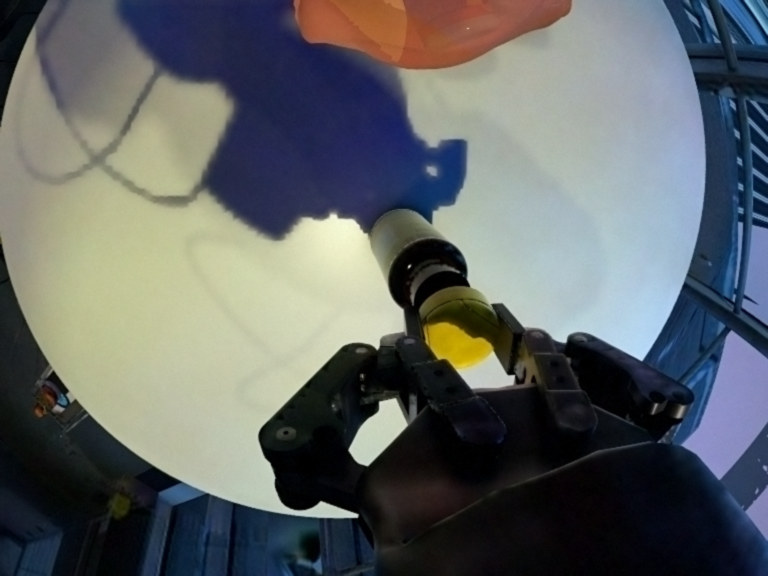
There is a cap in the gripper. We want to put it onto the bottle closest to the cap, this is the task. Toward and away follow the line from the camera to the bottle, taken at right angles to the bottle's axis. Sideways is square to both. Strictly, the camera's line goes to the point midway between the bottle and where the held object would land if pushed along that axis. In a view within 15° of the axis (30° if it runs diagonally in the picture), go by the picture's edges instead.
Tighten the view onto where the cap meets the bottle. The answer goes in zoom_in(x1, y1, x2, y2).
zoom_in(380, 250, 500, 370)
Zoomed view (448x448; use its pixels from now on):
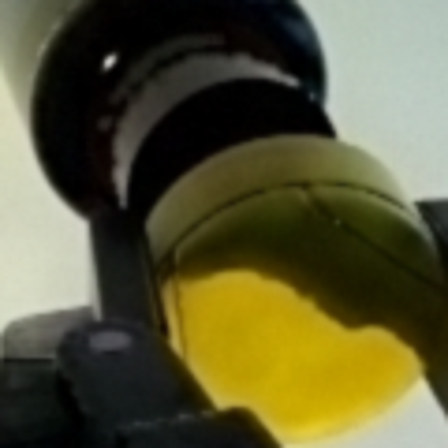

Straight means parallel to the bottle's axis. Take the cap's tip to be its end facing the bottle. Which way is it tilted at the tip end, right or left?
right

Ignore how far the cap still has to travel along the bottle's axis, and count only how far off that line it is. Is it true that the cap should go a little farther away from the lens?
No

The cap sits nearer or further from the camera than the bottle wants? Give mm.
Further, 6 mm.
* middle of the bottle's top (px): [235, 182]
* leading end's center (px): [278, 258]
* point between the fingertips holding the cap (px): [272, 268]
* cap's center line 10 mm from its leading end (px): [292, 305]
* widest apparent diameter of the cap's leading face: 287 px
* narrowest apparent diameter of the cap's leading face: 224 px
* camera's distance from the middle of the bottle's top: 17.5 cm
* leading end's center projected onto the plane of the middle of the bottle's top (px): [249, 216]
